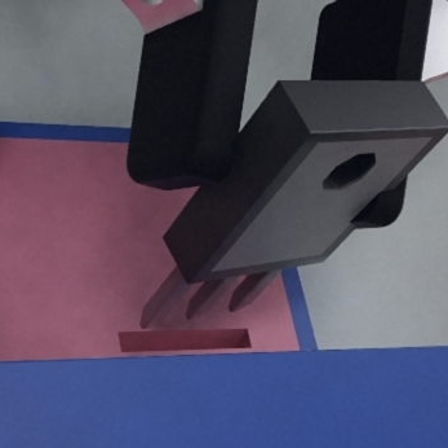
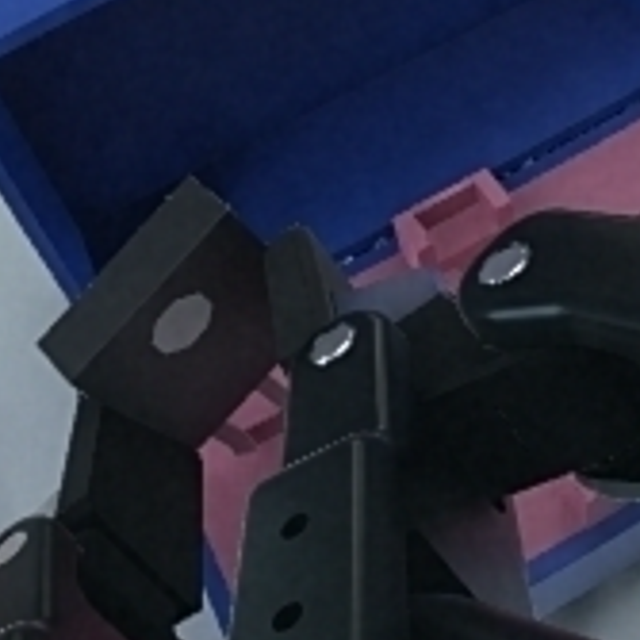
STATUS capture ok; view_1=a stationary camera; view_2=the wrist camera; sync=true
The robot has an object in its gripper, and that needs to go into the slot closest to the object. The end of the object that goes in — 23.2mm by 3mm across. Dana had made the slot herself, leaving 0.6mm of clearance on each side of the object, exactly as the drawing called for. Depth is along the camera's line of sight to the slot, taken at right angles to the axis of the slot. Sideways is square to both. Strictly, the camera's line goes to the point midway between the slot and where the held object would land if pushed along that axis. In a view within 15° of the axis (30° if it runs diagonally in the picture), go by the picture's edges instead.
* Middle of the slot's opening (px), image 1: (186, 340)
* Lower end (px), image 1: (188, 317)
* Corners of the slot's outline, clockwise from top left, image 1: (117, 331), (247, 328), (252, 348), (121, 352)
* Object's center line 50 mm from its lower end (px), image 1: (354, 124)
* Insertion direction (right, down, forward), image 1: [-0.30, 0.43, 0.85]
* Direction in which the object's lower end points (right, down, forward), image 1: [-0.48, 0.50, 0.72]
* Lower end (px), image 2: (293, 406)
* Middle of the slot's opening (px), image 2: (292, 415)
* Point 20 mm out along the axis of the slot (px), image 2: (263, 358)
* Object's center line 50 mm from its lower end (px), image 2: (144, 290)
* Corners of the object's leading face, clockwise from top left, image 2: (333, 355), (340, 361), (253, 456), (246, 449)
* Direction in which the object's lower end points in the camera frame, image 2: [0.47, 0.47, 0.75]
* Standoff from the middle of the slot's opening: 5.4 mm
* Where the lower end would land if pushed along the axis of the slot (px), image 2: (301, 420)
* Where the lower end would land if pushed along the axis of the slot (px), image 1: (180, 332)
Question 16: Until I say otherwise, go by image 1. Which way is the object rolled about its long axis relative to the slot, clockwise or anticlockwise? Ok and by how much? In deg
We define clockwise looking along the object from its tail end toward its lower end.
Anticlockwise, 16°
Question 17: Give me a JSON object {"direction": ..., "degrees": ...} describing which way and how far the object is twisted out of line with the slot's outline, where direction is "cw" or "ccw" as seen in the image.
{"direction": "ccw", "degrees": 16}
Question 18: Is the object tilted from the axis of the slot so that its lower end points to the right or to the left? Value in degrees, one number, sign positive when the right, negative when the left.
-7
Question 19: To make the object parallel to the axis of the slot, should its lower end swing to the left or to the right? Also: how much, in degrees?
Right, 7°
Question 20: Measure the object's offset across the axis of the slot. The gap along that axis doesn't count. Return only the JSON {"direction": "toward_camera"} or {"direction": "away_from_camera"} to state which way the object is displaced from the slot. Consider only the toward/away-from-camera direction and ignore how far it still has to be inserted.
{"direction": "away_from_camera"}
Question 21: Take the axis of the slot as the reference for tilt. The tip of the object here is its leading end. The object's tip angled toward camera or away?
toward
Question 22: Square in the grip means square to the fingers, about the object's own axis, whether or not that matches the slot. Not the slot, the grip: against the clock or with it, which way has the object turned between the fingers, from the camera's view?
against
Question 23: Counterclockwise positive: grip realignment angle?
-18°
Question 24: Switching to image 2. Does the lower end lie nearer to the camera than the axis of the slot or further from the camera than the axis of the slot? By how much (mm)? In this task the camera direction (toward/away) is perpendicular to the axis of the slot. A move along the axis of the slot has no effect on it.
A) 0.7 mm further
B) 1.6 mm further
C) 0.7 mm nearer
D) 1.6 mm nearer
D
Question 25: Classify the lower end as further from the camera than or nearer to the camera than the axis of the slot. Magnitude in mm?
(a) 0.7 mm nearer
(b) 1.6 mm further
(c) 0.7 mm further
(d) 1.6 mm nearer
d
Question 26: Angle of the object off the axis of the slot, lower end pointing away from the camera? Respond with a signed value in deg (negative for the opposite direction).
5
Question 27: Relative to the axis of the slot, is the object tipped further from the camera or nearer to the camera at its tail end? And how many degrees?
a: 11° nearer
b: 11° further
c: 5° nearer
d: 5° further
c
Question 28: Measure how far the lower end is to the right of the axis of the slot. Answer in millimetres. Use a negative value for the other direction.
0.9
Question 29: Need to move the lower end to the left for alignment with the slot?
Yes
